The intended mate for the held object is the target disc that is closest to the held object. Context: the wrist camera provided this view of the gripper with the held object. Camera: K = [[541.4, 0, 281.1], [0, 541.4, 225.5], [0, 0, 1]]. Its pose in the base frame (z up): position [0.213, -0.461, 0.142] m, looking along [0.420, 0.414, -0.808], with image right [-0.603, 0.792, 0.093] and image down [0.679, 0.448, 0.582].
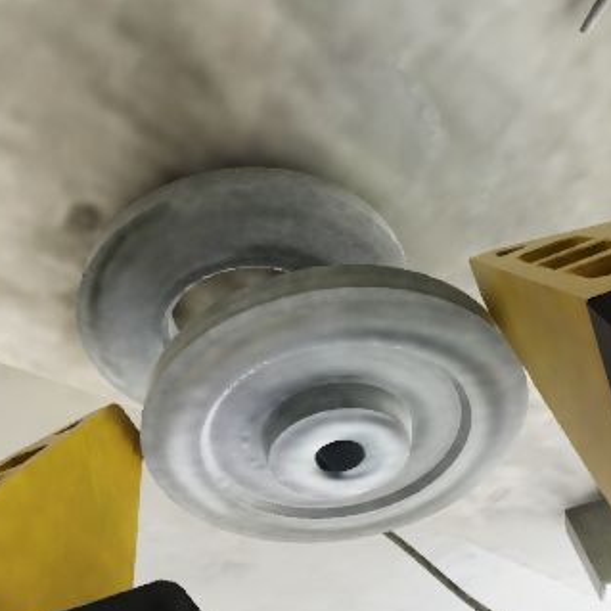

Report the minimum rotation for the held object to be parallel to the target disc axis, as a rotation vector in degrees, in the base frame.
[-3, 2, 0]
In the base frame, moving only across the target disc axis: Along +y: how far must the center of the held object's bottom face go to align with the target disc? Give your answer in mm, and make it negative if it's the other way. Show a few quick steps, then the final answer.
Move right ≈ -19.5 mm, along [-0.68, 0.74, 0.00]
Move to the far side ≈ -7.3 mm, along [0.74, 0.68, 0.00]
y: -19.5 × 0.74 + -7.3 × 0.68 = -19.4 mm
Answer: -19.4
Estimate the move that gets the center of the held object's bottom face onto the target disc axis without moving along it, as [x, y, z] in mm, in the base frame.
[7.8, -19.2, 0.0]
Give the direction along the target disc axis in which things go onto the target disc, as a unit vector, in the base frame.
[0.00, 0.00, -1.00]
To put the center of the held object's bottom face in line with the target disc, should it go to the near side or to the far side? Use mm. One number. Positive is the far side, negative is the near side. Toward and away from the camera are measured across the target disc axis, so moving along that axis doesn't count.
-7.3
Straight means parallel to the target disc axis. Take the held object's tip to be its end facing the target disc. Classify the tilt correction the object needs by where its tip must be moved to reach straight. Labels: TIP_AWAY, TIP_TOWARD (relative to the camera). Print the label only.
TIP_TOWARD
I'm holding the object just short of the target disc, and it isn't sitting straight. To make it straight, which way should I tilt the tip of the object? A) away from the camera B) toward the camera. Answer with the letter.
B
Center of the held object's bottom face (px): (331, 412)
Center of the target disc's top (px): (251, 334)
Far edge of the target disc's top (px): (268, 427)
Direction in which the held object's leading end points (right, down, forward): [-0.07, -0.53, 0.85]
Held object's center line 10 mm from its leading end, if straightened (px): (338, 447)
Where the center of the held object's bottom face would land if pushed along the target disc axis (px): (318, 341)
